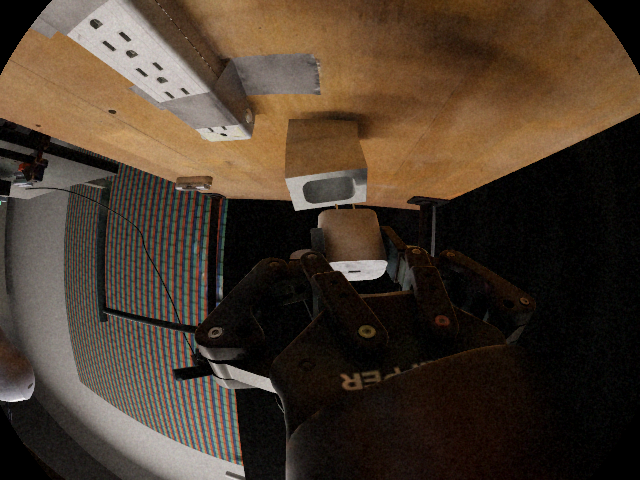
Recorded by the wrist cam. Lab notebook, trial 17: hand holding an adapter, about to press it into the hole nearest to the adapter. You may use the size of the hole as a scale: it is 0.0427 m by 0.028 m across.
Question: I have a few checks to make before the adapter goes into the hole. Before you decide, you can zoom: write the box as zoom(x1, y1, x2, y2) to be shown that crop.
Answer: zoom(290, 150, 440, 300)
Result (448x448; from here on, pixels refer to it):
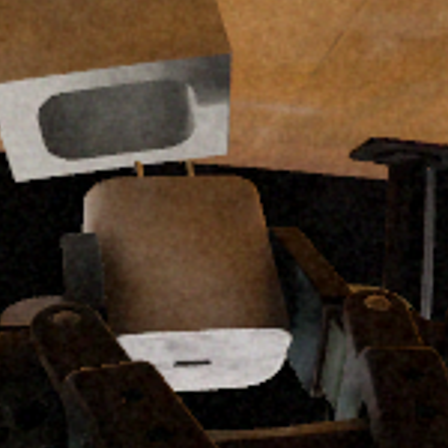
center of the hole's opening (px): [118, 121]
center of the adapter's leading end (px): [161, 164]
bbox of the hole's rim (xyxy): [37, 79, 195, 160]
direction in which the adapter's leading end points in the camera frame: [-0.06, -0.81, 0.58]
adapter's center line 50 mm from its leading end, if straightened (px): [190, 339]
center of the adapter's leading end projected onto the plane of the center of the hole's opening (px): [152, 115]

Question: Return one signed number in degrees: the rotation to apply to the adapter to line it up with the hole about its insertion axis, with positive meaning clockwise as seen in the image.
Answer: -8

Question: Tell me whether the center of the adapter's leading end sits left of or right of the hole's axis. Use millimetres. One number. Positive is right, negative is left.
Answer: 9.5

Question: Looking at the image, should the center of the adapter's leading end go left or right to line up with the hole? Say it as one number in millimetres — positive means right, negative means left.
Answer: -9.5

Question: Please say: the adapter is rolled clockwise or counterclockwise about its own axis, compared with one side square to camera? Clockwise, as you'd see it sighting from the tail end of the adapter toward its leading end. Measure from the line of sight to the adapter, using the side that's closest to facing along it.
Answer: clockwise

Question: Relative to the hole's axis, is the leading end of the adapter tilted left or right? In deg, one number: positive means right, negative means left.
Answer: 0
